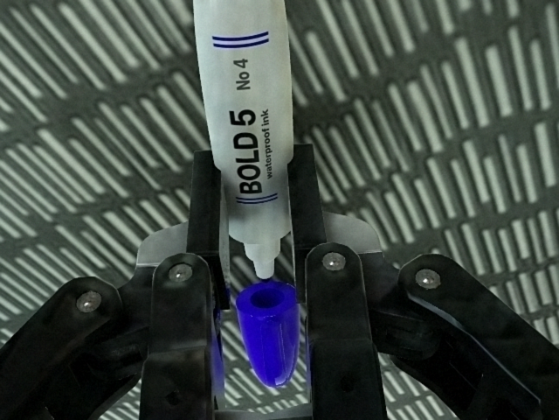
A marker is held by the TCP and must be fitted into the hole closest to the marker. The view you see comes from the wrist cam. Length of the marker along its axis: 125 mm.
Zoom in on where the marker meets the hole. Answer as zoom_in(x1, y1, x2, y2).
zoom_in(200, 220, 340, 360)
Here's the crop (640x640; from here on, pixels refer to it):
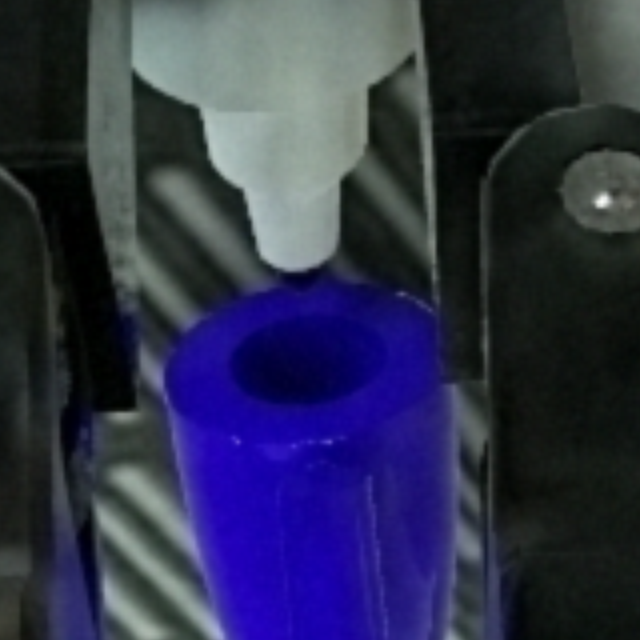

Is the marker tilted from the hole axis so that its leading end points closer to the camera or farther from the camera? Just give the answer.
farther

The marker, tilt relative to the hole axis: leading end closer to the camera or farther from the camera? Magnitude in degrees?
farther, 13°

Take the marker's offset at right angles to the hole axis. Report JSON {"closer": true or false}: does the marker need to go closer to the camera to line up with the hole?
{"closer": true}

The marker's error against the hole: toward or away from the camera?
Away

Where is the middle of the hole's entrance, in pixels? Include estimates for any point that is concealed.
[308, 360]

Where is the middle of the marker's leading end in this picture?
[302, 291]

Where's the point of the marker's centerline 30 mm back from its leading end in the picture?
[281, 86]

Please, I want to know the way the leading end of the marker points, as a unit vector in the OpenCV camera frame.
[0.03, 0.57, 0.82]

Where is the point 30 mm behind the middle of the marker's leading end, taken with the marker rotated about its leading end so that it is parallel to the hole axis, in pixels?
[270, 8]

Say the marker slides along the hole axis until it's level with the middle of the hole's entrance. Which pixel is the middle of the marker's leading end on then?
[306, 324]
